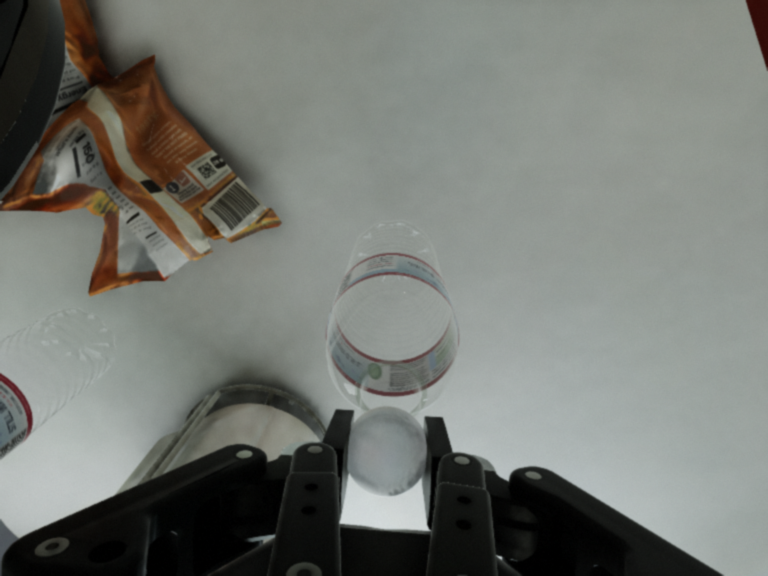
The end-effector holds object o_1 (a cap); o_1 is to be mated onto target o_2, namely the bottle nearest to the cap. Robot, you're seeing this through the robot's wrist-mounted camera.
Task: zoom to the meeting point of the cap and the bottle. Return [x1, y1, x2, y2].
[290, 370, 440, 520]
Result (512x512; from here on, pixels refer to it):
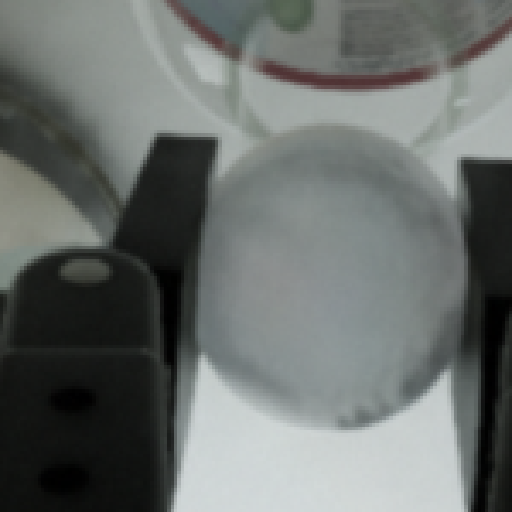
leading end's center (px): (330, 258)
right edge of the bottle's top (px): (447, 137)
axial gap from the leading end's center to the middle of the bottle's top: 8.5 mm
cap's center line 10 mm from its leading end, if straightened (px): (325, 324)
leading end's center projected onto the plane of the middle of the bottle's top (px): (333, 208)
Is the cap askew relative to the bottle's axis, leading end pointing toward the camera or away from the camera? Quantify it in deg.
away, 19.7°
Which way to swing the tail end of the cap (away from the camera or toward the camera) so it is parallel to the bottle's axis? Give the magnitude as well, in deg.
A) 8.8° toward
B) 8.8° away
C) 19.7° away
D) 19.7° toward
C
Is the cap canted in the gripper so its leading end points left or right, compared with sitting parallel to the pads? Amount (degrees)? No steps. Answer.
right, 0.8°
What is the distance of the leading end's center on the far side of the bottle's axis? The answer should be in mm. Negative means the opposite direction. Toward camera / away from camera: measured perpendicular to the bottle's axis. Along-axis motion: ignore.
10.0
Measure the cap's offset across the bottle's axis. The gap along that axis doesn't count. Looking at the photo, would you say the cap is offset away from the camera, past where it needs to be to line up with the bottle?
Yes
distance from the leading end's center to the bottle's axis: 10.0 mm
